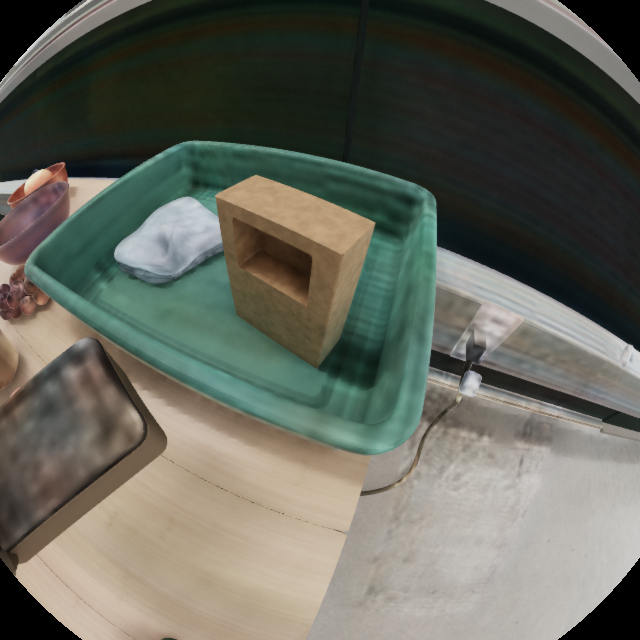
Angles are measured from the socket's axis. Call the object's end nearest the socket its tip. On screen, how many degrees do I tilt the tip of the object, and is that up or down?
9°, up

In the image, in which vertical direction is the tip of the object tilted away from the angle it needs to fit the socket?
Down

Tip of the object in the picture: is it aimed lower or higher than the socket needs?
lower
